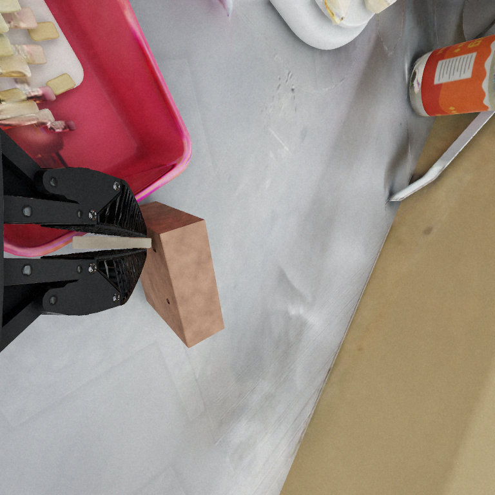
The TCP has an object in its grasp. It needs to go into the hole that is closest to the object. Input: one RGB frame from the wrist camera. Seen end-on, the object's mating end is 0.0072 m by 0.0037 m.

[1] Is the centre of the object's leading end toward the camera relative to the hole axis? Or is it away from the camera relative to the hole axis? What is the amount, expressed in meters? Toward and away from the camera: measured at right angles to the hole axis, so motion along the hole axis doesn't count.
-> Unclear from this view: somewhere between 0.005 m toward and 0.006 m away. A closer look or another angle would help.
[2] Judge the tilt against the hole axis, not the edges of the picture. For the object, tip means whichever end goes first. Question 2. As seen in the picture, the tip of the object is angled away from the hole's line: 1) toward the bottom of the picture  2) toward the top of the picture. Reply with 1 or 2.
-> 1
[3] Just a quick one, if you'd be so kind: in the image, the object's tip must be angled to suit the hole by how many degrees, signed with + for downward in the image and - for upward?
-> -19°
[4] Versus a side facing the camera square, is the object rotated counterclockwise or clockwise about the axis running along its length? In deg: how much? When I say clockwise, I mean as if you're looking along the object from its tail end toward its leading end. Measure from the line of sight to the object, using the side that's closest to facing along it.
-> Unclear from this view: probably between 26° clockwise and 18° counterclockwise. A closer look or another angle would help.
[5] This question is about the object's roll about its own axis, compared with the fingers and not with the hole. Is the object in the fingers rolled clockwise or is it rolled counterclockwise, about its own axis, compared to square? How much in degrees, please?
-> Unclear from this view: somewhere between 32° clockwise and 12° counterclockwise. I'd look again from closer, or from another side.
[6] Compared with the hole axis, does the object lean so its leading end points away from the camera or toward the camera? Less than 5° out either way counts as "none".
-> none
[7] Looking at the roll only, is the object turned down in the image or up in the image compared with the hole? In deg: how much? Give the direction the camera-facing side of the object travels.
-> Hard to tell from this view: somewhere between 37° up and 7° down. A closer look or another angle would help.
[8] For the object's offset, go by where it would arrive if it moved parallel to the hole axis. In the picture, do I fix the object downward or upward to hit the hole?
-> Fix it downward in the picture.
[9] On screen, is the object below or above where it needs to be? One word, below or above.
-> above
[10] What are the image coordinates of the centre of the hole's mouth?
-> (153, 245)
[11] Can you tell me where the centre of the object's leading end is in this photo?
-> (150, 242)
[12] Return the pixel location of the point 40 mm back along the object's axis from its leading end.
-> (84, 242)
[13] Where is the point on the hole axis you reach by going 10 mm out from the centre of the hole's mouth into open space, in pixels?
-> (138, 250)
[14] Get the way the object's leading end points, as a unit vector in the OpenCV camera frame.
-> [0.84, 0.00, 0.55]
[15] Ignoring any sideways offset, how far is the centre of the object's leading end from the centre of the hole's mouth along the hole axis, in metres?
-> 0.001 m
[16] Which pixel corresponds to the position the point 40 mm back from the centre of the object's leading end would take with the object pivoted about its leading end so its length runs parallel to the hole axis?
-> (88, 263)
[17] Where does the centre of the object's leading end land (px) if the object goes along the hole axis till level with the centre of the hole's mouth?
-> (152, 242)
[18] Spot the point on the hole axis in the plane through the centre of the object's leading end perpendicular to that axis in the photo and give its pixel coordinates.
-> (151, 245)
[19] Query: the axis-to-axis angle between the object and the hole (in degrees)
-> 19°
